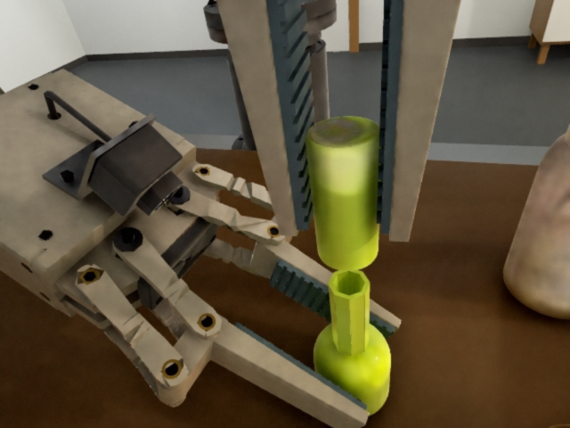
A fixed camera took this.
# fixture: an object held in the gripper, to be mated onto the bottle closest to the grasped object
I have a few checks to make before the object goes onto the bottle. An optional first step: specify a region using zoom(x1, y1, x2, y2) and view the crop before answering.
zoom(200, 80, 470, 350)
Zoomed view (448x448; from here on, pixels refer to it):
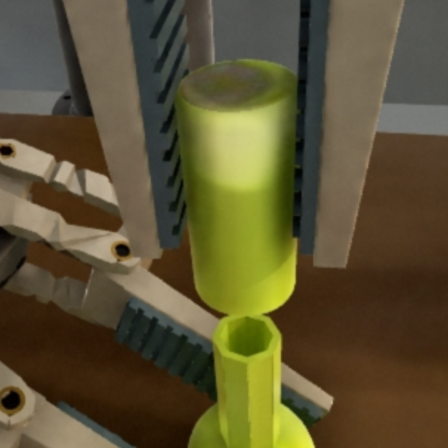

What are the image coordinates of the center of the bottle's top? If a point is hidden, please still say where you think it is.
(246, 335)

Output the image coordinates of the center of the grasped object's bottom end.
(244, 282)

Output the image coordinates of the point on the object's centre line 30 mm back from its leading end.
(238, 127)

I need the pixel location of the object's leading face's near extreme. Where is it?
(245, 319)

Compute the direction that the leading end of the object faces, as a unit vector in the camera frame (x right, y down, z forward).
[0.13, 0.78, 0.61]

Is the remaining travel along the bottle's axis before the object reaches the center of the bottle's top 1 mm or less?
no

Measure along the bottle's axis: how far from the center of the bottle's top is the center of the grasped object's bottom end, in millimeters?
17.2 mm

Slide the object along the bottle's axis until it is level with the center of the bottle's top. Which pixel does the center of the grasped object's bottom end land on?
(246, 348)

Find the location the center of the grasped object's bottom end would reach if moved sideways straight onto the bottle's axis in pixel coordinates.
(244, 269)

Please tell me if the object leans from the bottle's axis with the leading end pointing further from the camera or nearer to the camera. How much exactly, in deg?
nearer, 0.9°

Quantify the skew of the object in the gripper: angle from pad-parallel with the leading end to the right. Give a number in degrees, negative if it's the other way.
0.4

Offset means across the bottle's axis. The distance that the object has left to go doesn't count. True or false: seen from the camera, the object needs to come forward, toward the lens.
False
